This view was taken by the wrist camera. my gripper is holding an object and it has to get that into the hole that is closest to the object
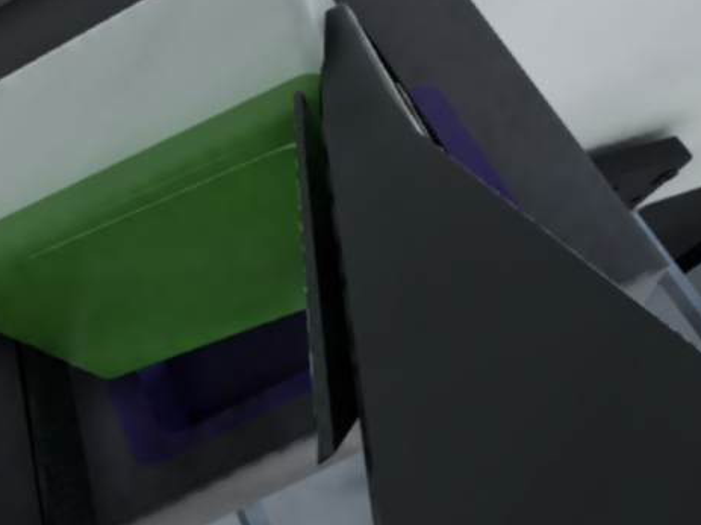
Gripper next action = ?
Swing the object's back end 15 degrees to the right and 7 degrees toward the bottom of the picture, pivoting on its leading end. Roll it 12 degrees anticlockwise, as seen from its back end. Shift the object 3.8 mm to the right and 2.1 mm toward the bottom of the picture. Then push it straight in.
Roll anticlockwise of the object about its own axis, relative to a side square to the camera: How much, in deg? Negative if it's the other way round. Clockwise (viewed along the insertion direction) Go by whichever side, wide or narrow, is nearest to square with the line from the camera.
-36
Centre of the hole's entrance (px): (290, 268)
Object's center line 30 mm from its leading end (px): (126, 143)
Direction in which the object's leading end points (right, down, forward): [0.55, 0.45, 0.70]
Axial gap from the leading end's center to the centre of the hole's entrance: 8.1 mm
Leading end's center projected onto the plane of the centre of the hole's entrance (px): (263, 256)
